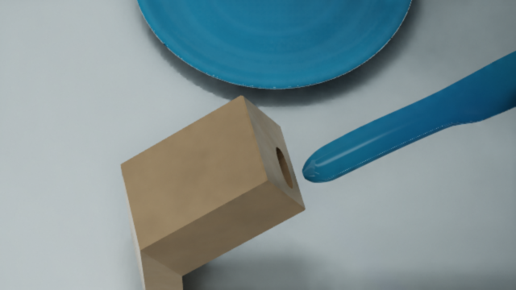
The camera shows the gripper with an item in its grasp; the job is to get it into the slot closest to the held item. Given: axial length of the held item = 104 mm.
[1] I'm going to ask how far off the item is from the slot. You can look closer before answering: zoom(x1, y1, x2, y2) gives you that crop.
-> zoom(220, 50, 430, 260)
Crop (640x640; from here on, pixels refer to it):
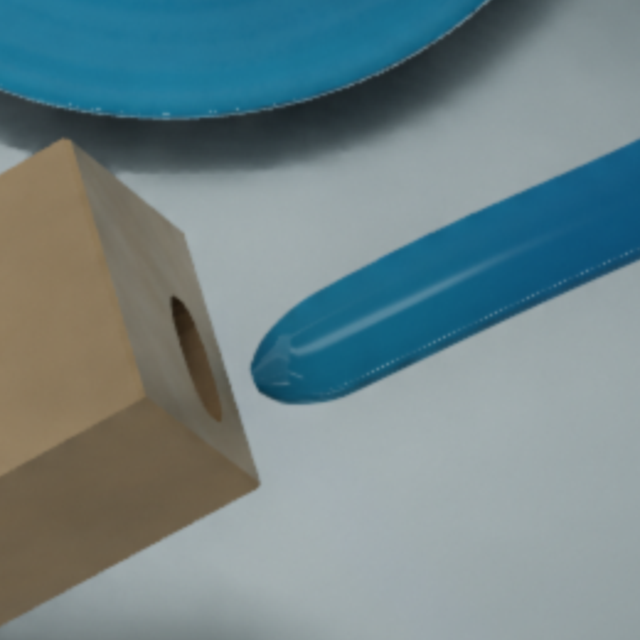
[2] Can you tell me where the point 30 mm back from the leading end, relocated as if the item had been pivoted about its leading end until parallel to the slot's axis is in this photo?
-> (525, 233)
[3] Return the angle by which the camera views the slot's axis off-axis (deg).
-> 72.5°
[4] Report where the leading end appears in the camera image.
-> (255, 379)
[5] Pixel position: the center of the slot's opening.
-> (196, 358)
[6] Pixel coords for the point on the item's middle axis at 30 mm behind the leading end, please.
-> (537, 247)
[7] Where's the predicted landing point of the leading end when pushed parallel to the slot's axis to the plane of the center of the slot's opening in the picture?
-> (239, 388)
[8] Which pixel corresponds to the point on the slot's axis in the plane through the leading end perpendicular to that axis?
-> (212, 349)
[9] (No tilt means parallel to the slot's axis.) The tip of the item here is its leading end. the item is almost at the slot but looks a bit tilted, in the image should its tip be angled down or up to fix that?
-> its tip should be angled down.
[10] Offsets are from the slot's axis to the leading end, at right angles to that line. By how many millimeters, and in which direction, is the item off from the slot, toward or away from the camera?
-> 8 mm away from the camera
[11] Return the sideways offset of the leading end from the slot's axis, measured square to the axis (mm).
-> 9 mm
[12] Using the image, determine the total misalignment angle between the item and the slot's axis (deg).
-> 5.2°
